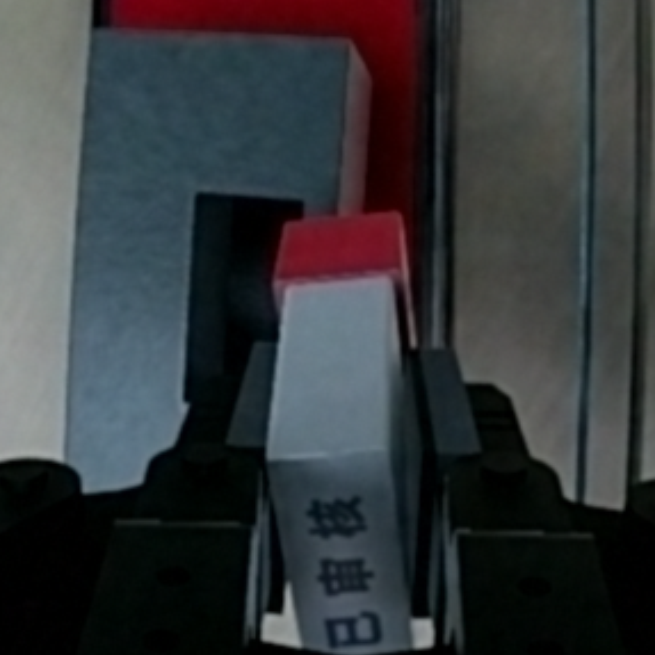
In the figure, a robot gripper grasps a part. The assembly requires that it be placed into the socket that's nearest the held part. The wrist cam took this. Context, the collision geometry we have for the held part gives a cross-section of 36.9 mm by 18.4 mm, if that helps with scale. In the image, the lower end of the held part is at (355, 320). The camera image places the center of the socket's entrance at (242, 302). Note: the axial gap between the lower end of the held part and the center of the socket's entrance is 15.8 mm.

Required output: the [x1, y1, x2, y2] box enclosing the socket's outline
[182, 191, 304, 414]
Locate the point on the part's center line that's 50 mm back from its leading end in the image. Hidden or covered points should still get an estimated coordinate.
(348, 504)
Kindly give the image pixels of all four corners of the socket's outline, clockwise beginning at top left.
(194, 191), (304, 198), (290, 414), (182, 404)
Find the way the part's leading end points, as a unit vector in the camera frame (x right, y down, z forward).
[0.01, -0.40, 0.91]
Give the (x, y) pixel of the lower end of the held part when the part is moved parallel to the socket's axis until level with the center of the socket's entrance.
(363, 313)
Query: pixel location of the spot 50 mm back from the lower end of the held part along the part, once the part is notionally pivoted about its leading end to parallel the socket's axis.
(321, 355)
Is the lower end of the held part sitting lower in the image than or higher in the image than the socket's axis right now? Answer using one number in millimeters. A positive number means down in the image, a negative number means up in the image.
2
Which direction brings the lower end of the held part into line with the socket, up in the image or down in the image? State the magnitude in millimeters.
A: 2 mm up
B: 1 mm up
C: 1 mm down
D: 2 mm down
A
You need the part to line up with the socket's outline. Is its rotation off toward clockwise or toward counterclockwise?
It's off toward counterclockwise.
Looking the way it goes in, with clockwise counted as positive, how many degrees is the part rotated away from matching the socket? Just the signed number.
-9
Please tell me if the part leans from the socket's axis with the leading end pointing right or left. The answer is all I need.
left
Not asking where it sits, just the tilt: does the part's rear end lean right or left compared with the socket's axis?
right
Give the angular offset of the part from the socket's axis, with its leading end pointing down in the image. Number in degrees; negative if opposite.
-22
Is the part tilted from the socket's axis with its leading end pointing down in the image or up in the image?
up
